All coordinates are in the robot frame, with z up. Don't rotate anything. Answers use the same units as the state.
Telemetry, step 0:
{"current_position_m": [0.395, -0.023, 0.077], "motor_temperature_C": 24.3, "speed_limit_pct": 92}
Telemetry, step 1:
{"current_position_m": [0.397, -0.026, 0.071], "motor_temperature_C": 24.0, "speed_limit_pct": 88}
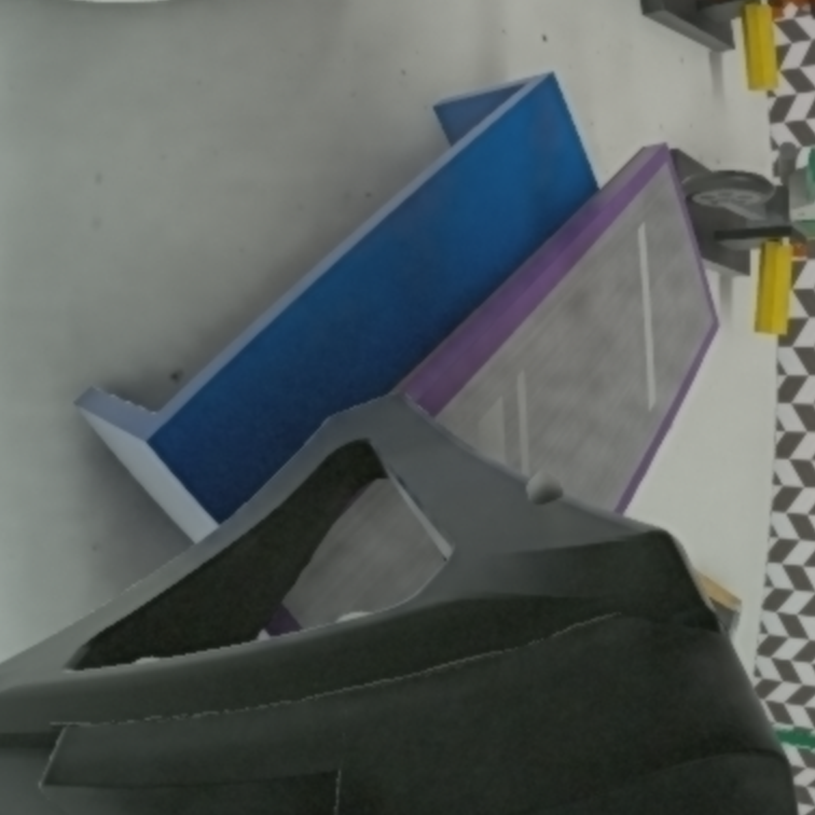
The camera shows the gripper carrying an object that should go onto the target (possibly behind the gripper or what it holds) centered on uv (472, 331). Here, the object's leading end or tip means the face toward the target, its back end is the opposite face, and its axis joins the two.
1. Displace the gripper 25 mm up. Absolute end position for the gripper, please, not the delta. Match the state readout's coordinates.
[0.397, -0.026, 0.096]
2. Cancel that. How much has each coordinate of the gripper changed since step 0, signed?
[0.002, -0.003, -0.006]
